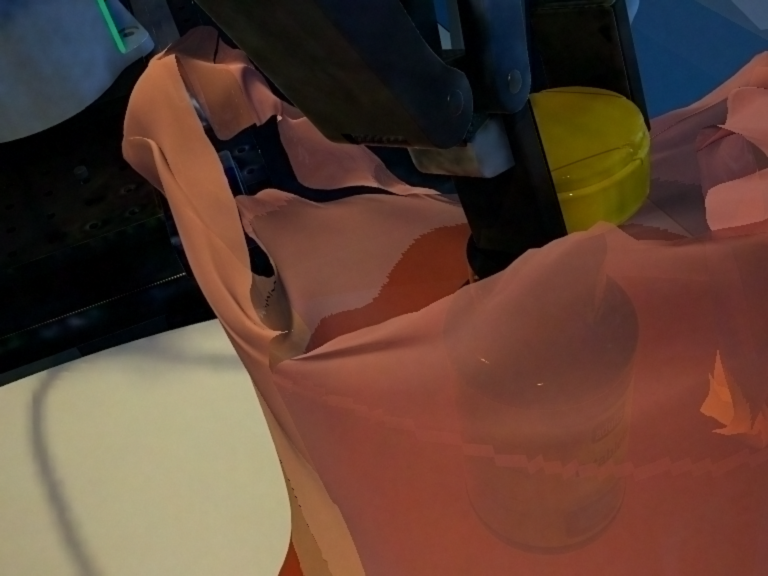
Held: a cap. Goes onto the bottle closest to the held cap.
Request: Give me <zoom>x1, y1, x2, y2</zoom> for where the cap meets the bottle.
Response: <zoom>410, 10, 710, 310</zoom>
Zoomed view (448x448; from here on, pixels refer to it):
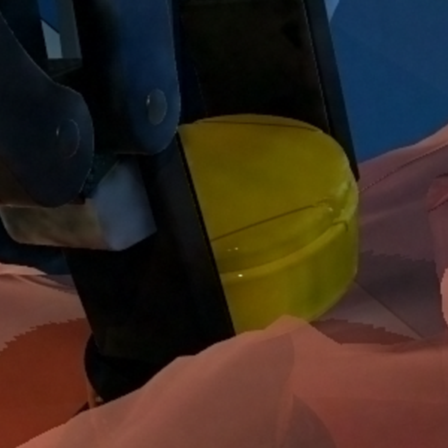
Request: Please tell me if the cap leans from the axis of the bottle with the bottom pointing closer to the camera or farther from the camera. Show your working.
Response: Bottom at (230, 267)
10 mm back along its center line: (222, 216)
If it were straight, that would be at (229, 217)
The difference has a component of 2.5 px farther from the camera
At about 3.94 px/mm, that's 2.5 / 3.94 = 0.6 mm
Its rear end leans asin(0.6 / 10) = 3° that way, so its bottom points closer to the camera
Answer: Closer
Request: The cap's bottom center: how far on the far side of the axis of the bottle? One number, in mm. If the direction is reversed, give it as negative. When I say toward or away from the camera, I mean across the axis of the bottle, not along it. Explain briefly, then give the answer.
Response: Bottom at (230, 267), bottle at (187, 353)
Gap along the axis ≈ 4.7 mm
Pushed straight on, it lands at (230, 289)
Its miss has a component of 62.0 px farther from the camera
Scale that way ≈ 4.18 px/mm
Offset = 62.0 / 4.18 = 14.8 mm
Answer: 14.8
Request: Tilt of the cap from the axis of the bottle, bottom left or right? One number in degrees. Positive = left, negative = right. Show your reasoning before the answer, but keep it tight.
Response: Bottom at (230, 267)
10 mm back along its center line: (222, 216)
If it were straight, that would be at (229, 217)
The difference has a component of 7.2 px left
At about 6.55 px/mm, that's 7.2 / 6.55 = 1.1 mm
Its rear end leans asin(1.1 / 10) = 6° that way, so its bottom points right
Answer: -6
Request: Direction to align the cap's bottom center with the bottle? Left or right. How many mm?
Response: Left, 6.9 mm
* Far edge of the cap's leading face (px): (228, 199)
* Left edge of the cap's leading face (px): (108, 283)
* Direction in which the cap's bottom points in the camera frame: [0.25, 0.73, 0.63]
